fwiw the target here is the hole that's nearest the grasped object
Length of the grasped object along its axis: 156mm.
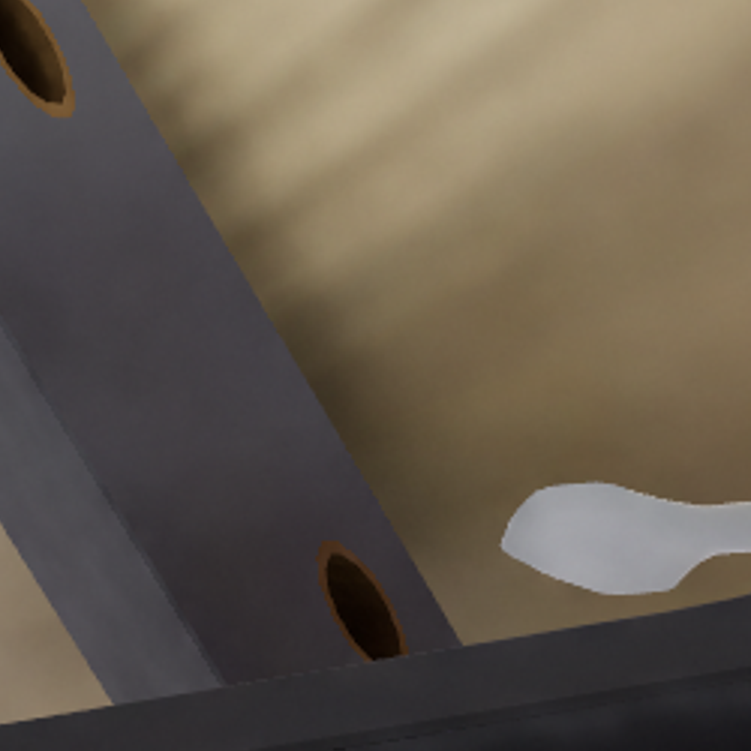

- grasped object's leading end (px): [503, 547]
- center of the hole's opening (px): [363, 611]
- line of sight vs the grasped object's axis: 31.6°
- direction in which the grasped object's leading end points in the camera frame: [-0.53, 0.24, 0.81]
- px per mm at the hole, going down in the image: 14.8
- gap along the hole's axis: 22.9 mm
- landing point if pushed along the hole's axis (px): [327, 539]

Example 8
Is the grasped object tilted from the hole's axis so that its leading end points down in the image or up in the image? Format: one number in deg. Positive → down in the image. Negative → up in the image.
3.9

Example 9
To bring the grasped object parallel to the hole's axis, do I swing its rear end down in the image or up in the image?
down

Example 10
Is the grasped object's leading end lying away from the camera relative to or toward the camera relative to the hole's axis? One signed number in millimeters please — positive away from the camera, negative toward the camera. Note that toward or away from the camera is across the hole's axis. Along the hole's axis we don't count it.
-3.4

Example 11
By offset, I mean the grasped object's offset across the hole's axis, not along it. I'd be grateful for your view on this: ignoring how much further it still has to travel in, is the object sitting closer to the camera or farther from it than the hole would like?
closer

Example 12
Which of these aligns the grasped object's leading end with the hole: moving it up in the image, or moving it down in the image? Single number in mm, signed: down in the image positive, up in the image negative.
4.7

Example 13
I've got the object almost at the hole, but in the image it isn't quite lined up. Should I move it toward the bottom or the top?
bottom
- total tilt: 4.0°
